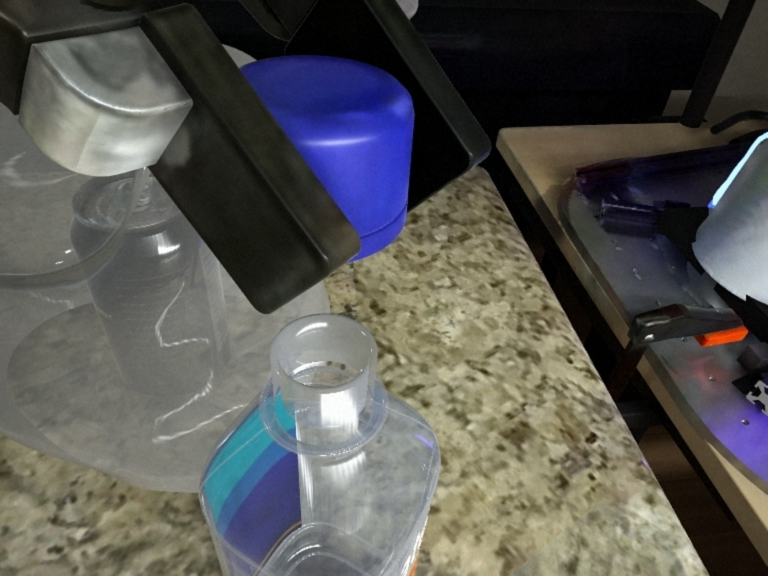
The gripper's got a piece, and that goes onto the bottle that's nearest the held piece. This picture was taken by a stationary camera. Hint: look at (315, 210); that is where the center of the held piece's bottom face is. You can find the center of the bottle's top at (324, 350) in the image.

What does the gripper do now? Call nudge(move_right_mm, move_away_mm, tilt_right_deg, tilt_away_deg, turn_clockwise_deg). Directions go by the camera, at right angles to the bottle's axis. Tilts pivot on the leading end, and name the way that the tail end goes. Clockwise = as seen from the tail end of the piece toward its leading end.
nudge(1.6, 8.0, 0, -1, 0)
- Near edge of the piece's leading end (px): (315, 267)
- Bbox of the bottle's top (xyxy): [269, 312, 377, 394]
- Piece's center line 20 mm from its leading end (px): (313, 97)
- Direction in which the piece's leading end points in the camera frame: [-0.06, 0.76, 0.65]
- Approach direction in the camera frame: [-0.07, 0.74, 0.67]
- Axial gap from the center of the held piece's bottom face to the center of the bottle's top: 45 mm
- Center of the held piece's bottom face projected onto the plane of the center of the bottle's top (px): (317, 377)
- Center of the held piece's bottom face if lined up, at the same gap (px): (324, 185)
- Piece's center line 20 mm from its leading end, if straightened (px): (313, 98)
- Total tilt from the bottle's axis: 1 degree
